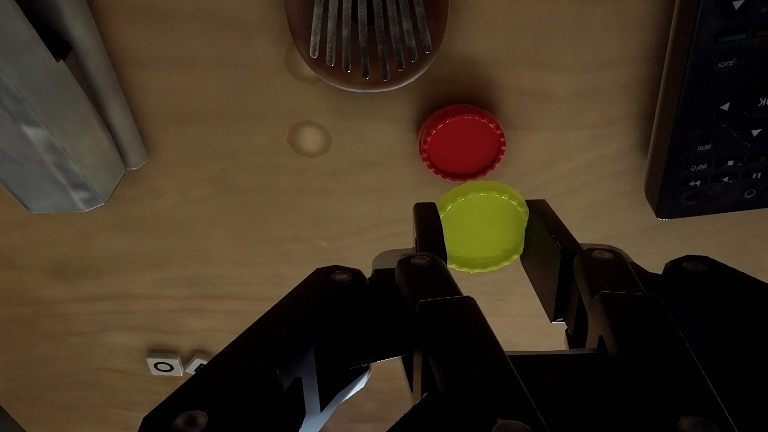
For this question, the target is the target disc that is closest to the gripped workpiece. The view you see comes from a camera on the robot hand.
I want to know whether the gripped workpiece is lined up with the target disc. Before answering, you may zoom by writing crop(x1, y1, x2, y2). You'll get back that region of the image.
crop(380, 40, 630, 290)
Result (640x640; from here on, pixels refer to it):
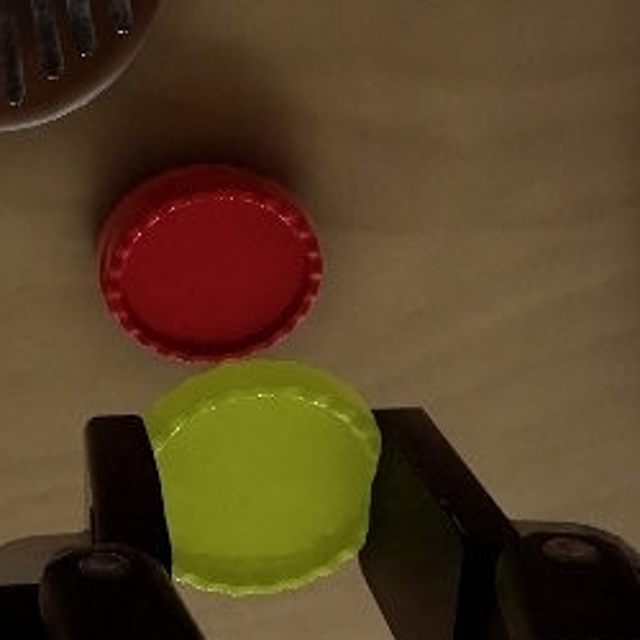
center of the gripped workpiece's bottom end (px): [251, 467]
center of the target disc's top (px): [214, 281]
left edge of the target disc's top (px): [108, 301]
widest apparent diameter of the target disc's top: 217 px
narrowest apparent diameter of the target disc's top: 174 px
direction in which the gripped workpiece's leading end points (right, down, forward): [-0.01, -0.58, 0.82]
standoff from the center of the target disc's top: 44.7 mm
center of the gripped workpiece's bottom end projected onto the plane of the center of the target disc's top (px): [215, 260]
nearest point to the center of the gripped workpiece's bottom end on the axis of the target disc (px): [250, 488]
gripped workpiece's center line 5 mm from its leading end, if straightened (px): [256, 495]
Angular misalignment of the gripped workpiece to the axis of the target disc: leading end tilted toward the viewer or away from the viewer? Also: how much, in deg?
away, 6°
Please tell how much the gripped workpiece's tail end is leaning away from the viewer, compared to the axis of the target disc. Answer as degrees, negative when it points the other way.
-6
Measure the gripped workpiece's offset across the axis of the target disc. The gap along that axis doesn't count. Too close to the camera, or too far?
Too close.
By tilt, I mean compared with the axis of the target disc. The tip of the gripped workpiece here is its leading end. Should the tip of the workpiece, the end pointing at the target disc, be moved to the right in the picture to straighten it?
Yes
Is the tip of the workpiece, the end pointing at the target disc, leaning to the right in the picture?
No
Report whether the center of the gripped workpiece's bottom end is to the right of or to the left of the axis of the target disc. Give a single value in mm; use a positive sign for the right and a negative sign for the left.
0.6
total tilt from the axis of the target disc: 7°
